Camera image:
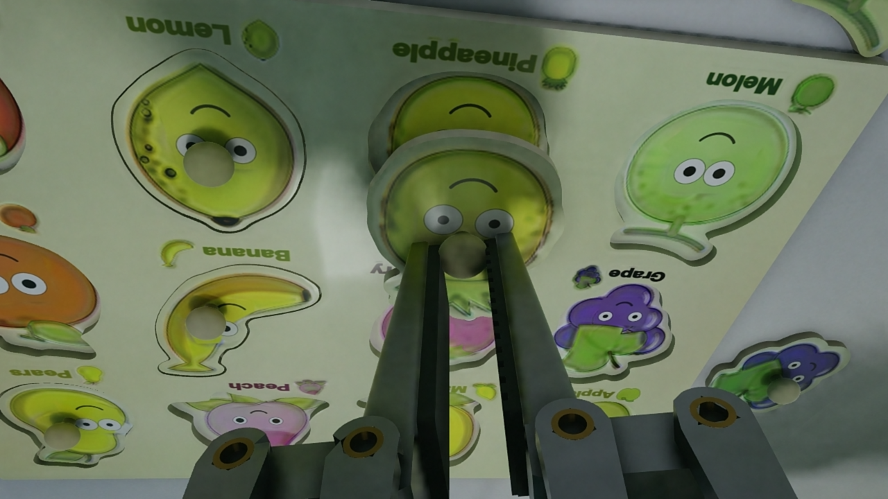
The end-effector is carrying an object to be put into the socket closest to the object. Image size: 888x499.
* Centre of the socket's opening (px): (455, 176)
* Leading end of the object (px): (463, 233)
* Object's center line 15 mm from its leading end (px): (466, 273)
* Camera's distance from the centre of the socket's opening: 17.2 cm
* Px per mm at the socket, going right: 3.4
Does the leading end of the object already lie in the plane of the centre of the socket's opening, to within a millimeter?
No
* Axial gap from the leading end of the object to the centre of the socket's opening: 2.31 cm
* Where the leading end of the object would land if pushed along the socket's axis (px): (457, 182)
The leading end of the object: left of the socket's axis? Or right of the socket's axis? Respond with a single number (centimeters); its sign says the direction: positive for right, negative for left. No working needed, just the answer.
0.02
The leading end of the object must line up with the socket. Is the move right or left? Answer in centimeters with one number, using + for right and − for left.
-0.02
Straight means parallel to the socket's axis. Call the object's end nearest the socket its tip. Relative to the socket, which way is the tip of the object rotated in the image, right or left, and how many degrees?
Right, 3 degrees
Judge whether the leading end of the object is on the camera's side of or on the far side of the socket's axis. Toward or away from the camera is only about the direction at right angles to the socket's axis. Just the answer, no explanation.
Far side
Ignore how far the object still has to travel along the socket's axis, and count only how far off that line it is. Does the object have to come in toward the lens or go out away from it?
in
